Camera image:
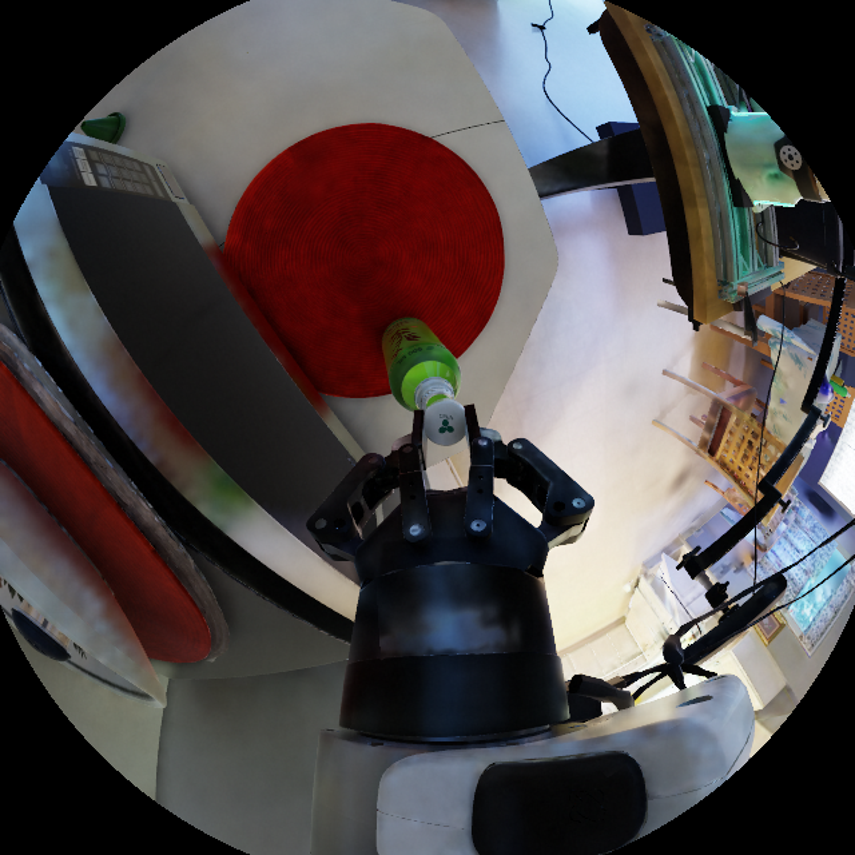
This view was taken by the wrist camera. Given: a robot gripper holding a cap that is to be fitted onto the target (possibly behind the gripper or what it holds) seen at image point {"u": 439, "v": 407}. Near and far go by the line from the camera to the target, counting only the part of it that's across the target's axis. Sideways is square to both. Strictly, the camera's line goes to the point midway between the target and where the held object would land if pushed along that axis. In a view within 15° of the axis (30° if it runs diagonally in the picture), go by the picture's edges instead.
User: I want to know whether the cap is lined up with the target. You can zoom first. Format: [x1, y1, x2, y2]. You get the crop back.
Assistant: [370, 340, 510, 480]
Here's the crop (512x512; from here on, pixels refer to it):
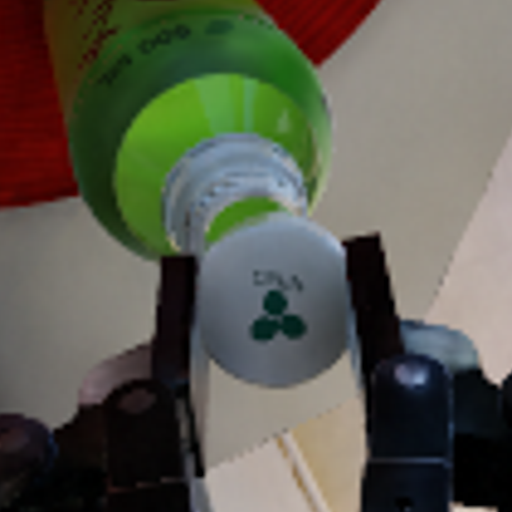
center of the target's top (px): (252, 245)
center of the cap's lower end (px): (276, 291)
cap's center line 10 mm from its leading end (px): (276, 300)
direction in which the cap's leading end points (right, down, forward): [0.07, -0.19, 0.98]
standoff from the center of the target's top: 19 mm
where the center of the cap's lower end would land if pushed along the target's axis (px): (255, 246)
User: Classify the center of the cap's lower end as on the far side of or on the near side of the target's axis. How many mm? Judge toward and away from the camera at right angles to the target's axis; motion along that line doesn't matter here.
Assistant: 1 mm to the far side
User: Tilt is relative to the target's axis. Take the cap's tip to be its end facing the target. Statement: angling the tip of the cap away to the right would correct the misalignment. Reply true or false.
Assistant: false
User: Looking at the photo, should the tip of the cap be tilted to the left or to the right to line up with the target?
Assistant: To the left.
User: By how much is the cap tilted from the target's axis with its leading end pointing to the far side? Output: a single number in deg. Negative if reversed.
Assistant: +23
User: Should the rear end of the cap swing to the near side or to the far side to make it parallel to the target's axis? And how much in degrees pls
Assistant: 23 degrees to the far side
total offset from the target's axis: 1 mm
